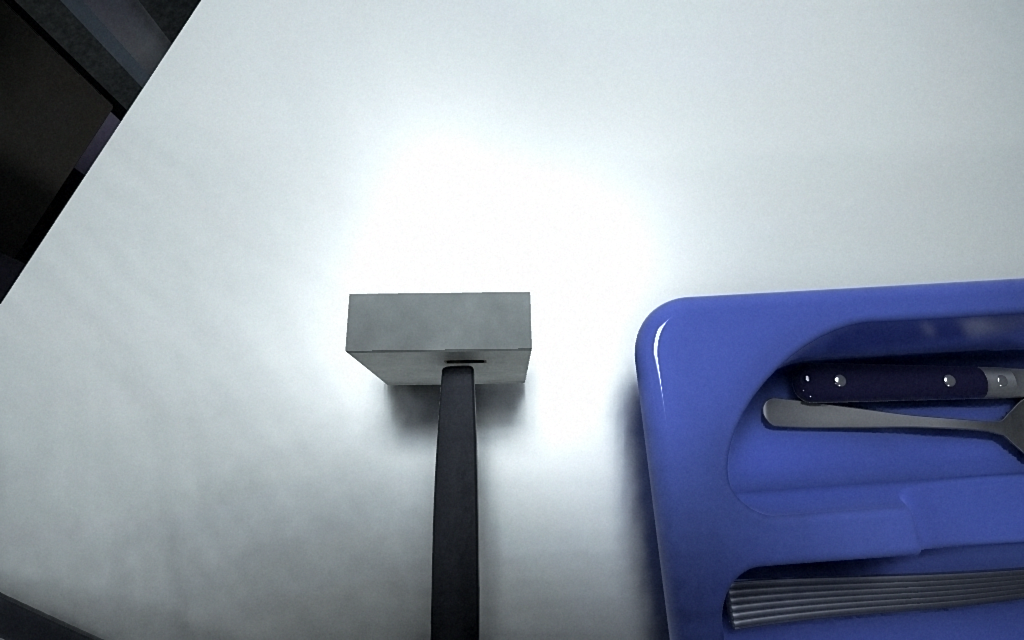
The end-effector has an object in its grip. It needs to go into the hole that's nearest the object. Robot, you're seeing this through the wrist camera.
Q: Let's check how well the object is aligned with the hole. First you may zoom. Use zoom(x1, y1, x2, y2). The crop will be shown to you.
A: zoom(400, 340, 540, 480)
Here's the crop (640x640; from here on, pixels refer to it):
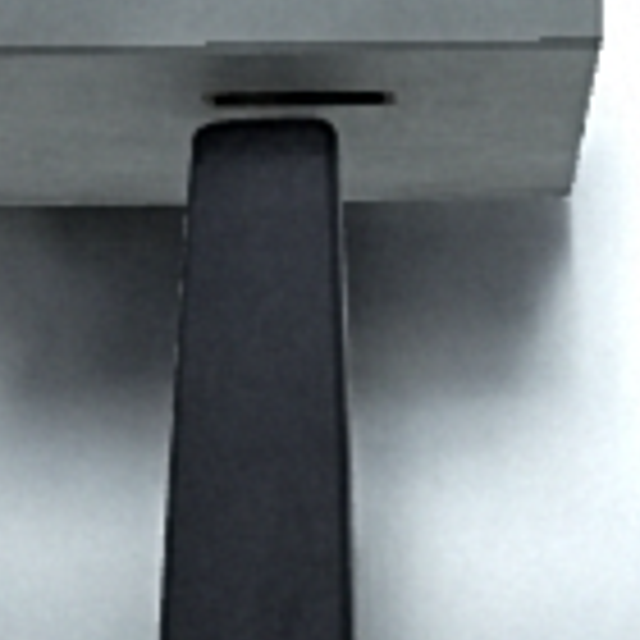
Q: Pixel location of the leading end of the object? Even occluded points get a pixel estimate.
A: [265, 118]
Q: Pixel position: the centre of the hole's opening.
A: [299, 98]
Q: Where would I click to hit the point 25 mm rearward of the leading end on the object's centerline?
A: [259, 499]
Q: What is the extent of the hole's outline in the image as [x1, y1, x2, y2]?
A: [211, 90, 386, 107]
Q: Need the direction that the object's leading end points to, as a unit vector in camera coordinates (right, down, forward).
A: [-0.02, -0.94, 0.35]
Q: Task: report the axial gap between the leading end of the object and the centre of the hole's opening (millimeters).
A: 1 mm
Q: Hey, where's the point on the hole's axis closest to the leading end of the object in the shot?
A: [299, 119]
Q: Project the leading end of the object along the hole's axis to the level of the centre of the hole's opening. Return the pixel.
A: [265, 98]
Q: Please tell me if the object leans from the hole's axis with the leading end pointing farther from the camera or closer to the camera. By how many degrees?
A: Farther, 4°
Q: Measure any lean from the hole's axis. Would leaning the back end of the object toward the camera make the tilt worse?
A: Yes
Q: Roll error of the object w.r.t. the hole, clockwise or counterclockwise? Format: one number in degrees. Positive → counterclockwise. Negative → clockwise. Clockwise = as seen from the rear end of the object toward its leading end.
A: 5
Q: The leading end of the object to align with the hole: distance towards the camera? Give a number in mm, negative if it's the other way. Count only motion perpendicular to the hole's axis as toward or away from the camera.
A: 0
